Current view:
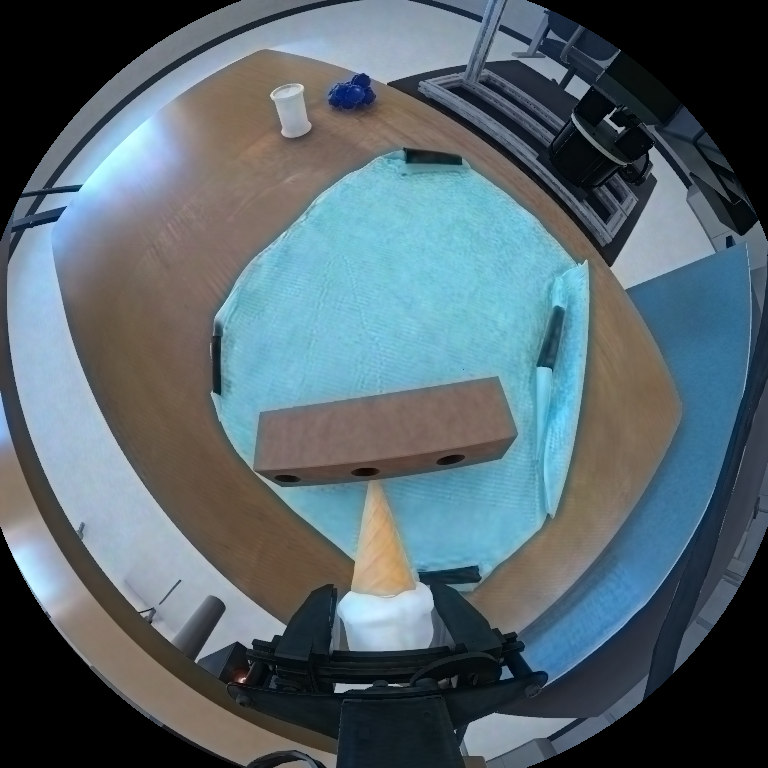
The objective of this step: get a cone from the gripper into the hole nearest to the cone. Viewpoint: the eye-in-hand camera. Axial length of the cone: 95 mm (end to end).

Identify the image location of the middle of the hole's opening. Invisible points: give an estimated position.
(365, 472)
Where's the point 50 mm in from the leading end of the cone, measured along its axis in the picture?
(383, 583)
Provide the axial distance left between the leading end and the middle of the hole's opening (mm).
4.0 mm
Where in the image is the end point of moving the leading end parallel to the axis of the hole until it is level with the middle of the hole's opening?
(373, 472)
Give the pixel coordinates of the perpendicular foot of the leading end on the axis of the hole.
(366, 480)
